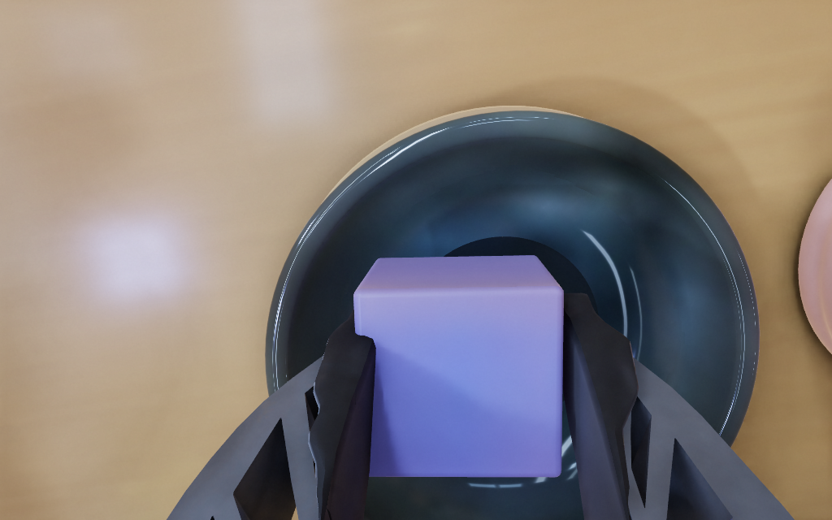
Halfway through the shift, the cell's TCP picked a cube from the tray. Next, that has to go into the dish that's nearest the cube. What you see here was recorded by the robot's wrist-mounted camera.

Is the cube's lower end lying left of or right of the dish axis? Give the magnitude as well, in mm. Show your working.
Leading end at (457, 331), dish at (511, 367)
Gap along the axis ≈ 0.8 mm
Pushed straight in, it lands at (457, 330)
Its miss has a component of 45.9 px left
Scale that way ≈ 5.31 px/mm
Offset = 45.9 / 5.31 = 8.6 mm
Answer: left, 8.6 mm

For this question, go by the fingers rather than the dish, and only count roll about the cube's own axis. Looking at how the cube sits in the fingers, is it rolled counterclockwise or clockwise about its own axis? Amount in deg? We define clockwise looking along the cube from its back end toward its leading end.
0°

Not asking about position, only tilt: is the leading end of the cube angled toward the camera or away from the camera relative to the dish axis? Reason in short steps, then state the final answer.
If it were straight, the cube would be seen about 19° from end-on
It's seen about 16° from end-on
Its back end leans 19 - 16 = 3° toward the camera, so its leading end points away from the camera
Answer: away

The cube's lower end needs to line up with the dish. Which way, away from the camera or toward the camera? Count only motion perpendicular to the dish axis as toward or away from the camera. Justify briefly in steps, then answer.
Leading end at (457, 331), dish at (511, 367)
Gap along the axis ≈ 0.8 mm
Pushed straight in, it lands at (457, 330)
Its miss has a component of 46.3 px toward the camera
Scale that way ≈ 5.01 px/mm
Offset = 46.3 / 5.01 = 9.2 mm
Answer: away

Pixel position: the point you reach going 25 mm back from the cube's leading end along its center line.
(458, 379)

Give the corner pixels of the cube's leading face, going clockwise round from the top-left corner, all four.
(375, 257), (538, 254), (537, 404), (381, 404)

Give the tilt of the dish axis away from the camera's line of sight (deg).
23°

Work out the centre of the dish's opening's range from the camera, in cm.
12.4 cm

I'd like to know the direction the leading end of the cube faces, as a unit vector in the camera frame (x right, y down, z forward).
[0.06, -0.17, 0.98]

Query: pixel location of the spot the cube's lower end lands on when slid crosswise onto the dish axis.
(512, 368)

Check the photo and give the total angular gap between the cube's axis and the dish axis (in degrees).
3°
